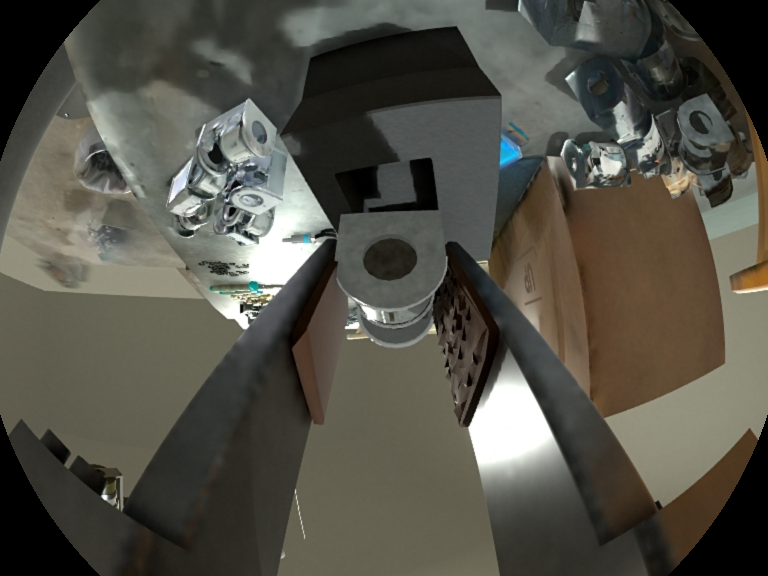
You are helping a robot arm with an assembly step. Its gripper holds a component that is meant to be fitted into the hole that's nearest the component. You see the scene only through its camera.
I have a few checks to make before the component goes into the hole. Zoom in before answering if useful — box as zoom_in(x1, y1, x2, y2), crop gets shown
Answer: zoom_in(270, 80, 550, 360)
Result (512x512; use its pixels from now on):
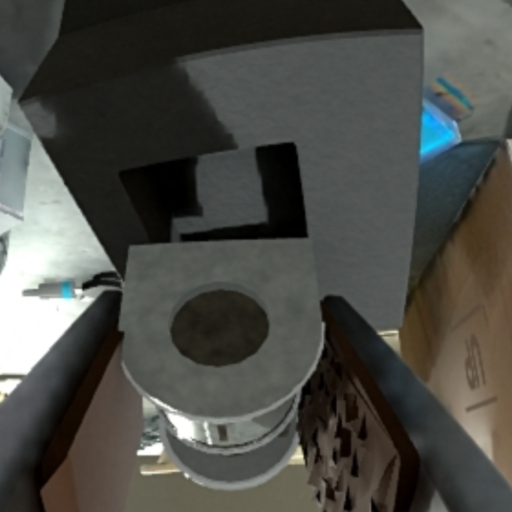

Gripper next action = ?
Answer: Turn the component 9 degrees counterclockwise, as seen from its back end. Then push it straight in.

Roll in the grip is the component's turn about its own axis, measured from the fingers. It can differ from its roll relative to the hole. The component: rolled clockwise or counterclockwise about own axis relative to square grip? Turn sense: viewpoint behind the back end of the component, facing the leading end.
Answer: counterclockwise

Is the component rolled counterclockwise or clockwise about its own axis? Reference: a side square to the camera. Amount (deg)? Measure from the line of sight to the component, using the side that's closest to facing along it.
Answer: counterclockwise, 3 degrees
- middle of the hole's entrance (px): (226, 231)
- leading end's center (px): (226, 308)
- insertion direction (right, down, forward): [0.04, -0.88, 0.47]
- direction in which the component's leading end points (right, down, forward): [0.02, -0.89, 0.45]
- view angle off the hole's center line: 45 degrees
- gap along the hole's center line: 19.5 mm
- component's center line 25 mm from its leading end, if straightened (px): (223, 437)
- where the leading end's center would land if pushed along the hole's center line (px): (227, 232)
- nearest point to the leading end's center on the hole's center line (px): (225, 307)
